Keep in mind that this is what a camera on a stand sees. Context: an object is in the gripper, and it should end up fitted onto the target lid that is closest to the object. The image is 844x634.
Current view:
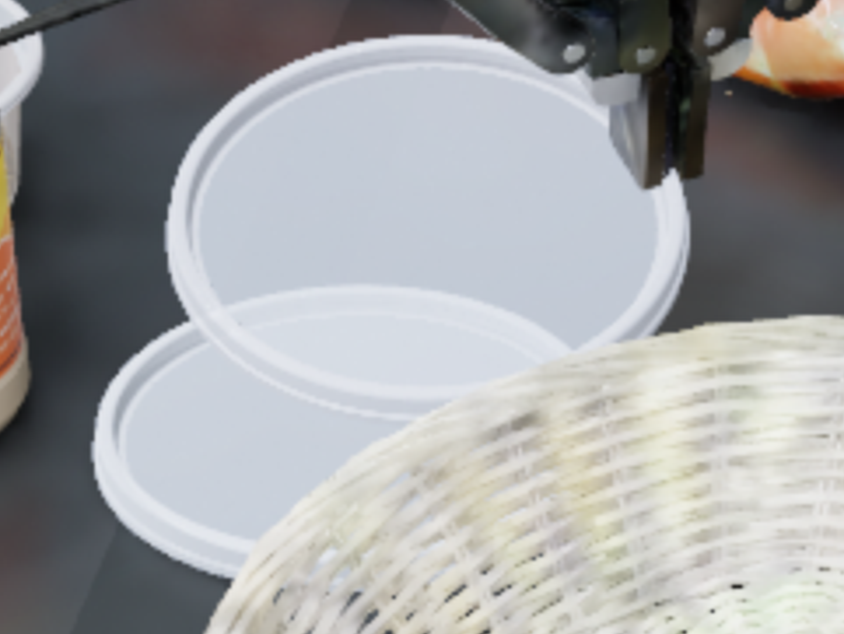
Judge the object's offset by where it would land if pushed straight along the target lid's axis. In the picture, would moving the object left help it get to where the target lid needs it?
Yes
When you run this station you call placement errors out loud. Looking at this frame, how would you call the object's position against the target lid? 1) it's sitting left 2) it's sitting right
2
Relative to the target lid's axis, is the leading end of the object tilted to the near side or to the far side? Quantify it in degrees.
16 degrees to the far side
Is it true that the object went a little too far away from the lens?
Yes
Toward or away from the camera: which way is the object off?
Away from the camera
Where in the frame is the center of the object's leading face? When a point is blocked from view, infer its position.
(428, 232)
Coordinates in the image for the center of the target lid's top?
(351, 412)
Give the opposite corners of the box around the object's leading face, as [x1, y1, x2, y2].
[167, 55, 688, 427]
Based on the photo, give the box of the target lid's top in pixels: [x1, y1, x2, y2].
[97, 283, 605, 558]
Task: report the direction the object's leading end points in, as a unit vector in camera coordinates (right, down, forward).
[-0.03, 0.64, 0.77]
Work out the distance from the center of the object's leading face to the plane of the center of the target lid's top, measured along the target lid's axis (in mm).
37.4
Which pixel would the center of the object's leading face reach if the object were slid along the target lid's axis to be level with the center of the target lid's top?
(432, 370)
